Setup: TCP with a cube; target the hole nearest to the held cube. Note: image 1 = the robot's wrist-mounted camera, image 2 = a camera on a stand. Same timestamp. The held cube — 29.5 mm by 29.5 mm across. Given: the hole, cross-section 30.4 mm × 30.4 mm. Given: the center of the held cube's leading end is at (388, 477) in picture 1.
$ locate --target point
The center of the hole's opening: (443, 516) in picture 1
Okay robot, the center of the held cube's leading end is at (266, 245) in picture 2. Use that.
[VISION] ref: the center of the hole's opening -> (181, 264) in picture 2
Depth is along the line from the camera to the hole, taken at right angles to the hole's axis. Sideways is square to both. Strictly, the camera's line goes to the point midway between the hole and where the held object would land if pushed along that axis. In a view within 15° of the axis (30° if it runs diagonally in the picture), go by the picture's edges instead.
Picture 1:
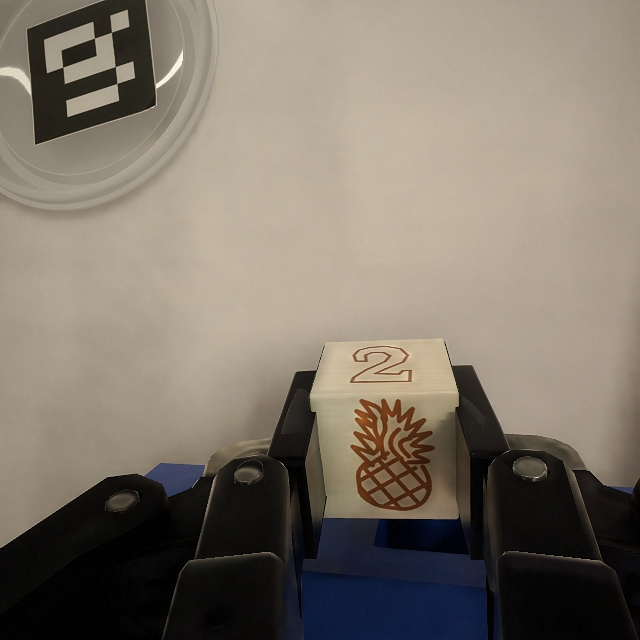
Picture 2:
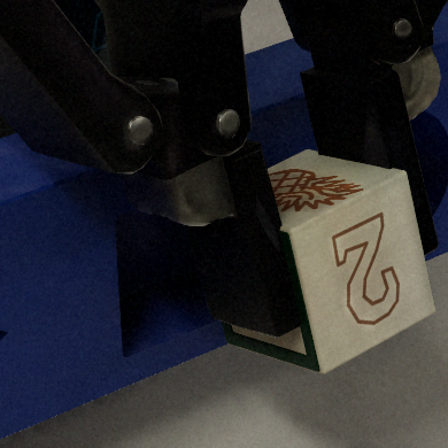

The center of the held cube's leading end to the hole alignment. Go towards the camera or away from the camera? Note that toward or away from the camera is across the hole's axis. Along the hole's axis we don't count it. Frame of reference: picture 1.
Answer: away
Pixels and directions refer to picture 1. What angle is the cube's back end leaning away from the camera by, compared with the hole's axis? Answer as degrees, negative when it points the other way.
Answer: -10
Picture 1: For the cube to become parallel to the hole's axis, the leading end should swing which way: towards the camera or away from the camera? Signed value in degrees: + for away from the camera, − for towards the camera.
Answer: -10
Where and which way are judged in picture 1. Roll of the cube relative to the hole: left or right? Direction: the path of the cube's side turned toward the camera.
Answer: right
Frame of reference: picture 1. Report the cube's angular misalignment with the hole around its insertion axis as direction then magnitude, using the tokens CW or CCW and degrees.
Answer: CCW 5
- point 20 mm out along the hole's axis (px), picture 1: (442, 437)
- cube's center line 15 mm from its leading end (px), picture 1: (385, 421)
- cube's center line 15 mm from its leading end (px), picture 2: (316, 259)
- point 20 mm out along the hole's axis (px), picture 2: (247, 299)
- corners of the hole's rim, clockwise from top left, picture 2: (114, 217), (240, 170), (245, 308), (122, 358)
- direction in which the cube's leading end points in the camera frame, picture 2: [-0.63, -0.15, 0.76]
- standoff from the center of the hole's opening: 10.8 mm
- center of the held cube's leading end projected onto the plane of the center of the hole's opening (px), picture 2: (231, 227)
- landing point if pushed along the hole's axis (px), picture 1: (389, 520)
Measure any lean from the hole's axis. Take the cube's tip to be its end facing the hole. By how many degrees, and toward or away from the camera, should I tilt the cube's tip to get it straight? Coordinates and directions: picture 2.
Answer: 7 degrees, toward the camera.
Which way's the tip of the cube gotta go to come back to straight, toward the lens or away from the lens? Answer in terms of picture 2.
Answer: Toward
